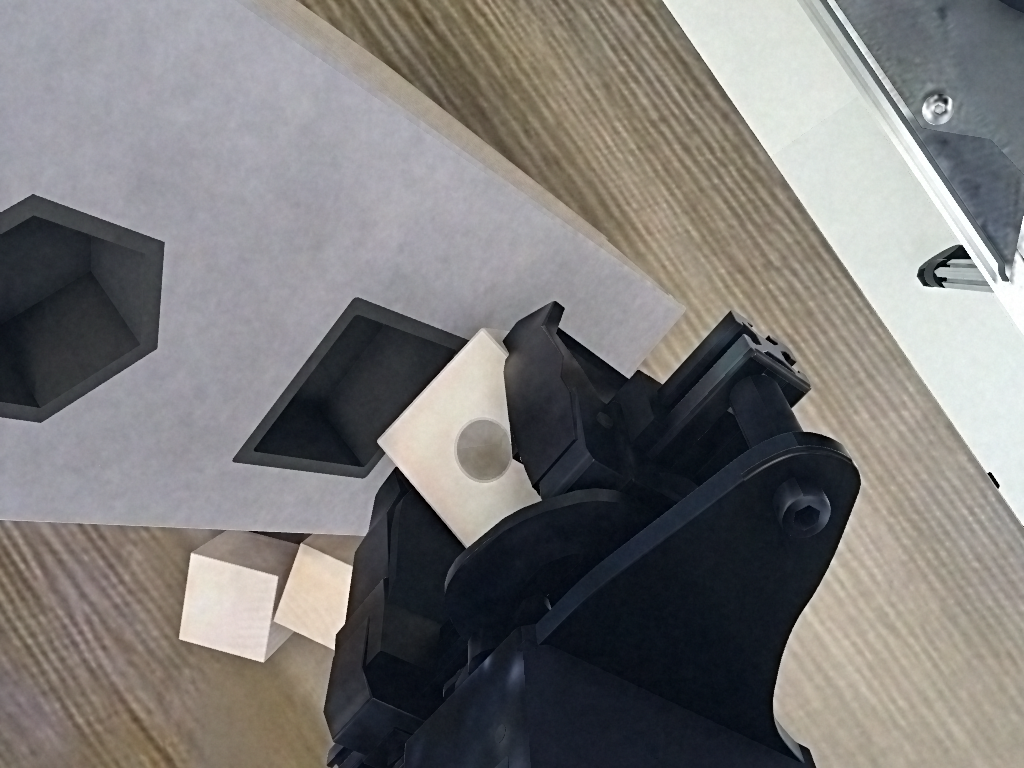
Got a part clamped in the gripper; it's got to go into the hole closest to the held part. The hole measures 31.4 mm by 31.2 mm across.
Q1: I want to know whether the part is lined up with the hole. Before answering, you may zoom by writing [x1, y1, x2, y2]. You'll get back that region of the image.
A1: [120, 60, 610, 550]
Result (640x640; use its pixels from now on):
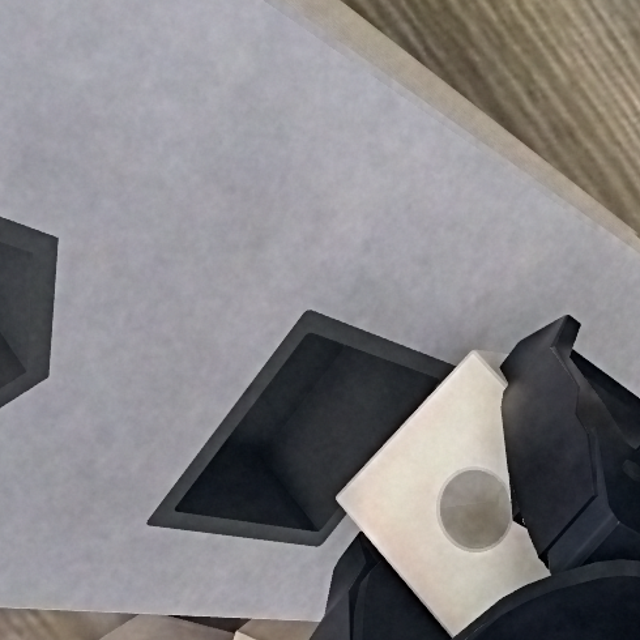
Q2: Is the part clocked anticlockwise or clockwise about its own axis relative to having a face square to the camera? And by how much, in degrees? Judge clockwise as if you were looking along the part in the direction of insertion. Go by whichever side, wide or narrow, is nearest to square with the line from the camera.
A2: 20° anticlockwise
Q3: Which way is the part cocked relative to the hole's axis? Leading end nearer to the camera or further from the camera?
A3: nearer
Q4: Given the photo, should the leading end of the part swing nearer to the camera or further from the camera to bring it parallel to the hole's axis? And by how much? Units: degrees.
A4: 12° further
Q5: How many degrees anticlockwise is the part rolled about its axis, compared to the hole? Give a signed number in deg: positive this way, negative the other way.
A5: 3
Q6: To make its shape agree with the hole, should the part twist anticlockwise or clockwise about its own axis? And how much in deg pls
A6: 3° clockwise
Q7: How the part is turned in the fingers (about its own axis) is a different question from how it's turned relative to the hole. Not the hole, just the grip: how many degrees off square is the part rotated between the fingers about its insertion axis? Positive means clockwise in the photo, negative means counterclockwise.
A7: 8°
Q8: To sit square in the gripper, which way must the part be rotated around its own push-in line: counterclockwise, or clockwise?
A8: It must be rotated counterclockwise, by 8 degrees.
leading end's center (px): [449, 423]
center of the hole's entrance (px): [314, 441]
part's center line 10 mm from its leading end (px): [494, 474]
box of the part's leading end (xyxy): [332, 343, 554, 498]
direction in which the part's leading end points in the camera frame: [-0.64, -0.71, 0.29]
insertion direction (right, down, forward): [-0.61, -0.63, 0.48]
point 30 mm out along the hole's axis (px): [435, 588]
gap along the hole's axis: 12 mm
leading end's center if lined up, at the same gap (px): [358, 495]
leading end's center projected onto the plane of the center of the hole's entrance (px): [402, 372]
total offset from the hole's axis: 16 mm
